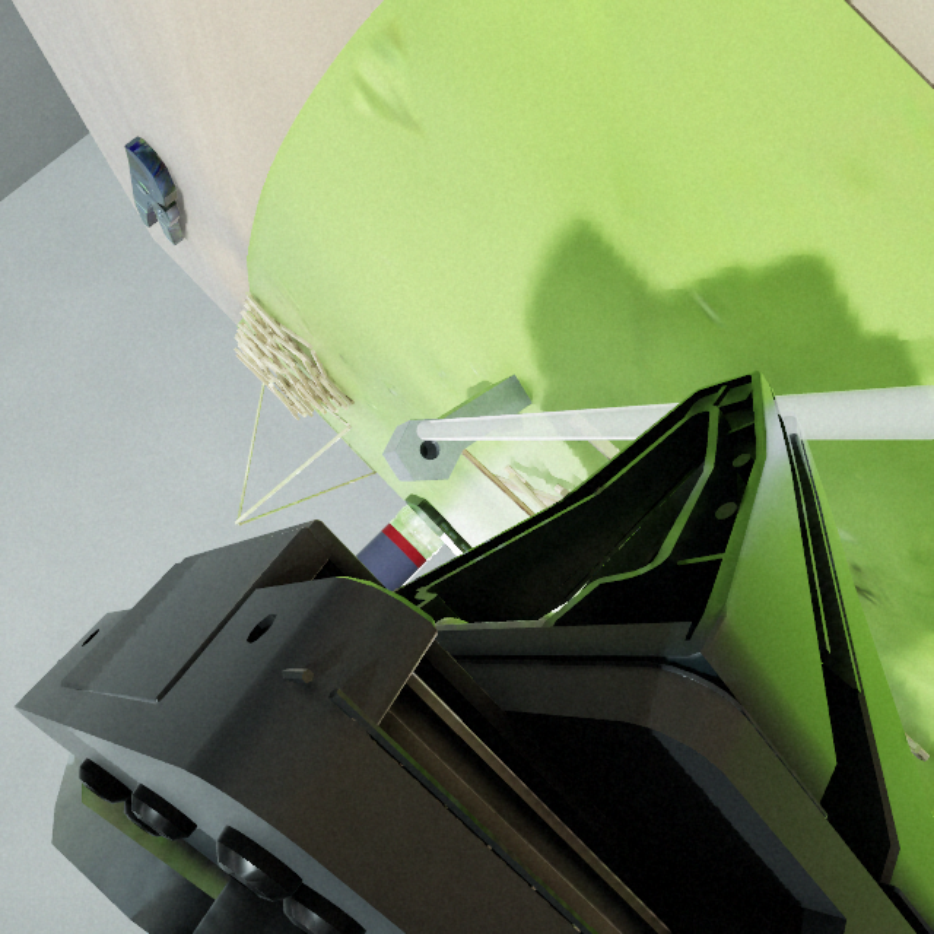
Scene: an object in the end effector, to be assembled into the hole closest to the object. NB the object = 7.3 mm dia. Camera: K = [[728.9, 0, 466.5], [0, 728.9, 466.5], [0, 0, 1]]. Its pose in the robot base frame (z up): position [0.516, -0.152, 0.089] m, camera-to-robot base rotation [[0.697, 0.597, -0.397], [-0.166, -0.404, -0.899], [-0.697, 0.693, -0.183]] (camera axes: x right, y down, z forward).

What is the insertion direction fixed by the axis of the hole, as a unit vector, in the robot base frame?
[-0.54, -0.84, 0.00]
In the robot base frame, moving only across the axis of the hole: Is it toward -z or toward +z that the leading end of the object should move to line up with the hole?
+z
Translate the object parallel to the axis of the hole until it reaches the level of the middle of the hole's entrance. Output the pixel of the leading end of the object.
x=424, y=431
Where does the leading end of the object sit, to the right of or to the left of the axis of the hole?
left
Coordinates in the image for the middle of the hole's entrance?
x=429, y=449
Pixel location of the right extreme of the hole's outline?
x=440, y=449
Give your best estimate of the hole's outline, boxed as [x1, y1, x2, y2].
[419, 439, 440, 459]
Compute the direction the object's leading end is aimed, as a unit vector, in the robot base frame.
[-0.67, -0.74, 0.09]
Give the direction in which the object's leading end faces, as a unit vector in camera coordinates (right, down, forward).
[-0.41, -0.03, 0.91]
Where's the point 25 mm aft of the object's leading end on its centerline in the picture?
x=451, y=429
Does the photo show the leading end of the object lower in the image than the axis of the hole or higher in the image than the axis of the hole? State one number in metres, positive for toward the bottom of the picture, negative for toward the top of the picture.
-0.007
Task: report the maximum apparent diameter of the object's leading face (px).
20
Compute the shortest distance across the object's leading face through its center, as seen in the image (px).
18
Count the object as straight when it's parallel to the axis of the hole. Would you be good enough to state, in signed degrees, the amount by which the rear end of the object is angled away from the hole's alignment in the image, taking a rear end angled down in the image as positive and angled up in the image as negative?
+3°
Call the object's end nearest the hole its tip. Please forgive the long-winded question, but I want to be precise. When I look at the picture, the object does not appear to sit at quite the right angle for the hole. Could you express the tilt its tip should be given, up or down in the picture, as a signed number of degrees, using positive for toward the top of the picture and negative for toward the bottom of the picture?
-3°
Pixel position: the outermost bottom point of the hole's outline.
x=429, y=460
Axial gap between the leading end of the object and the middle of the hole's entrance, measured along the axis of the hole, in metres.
Hard to tell from nearly end-on: about 0.000 to 0.015 m. A side view would settle it.
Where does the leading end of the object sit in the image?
x=425, y=430
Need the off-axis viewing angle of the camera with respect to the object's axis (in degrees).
21
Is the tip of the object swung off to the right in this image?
No.
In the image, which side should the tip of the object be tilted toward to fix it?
Right
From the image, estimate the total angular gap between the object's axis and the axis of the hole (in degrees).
11
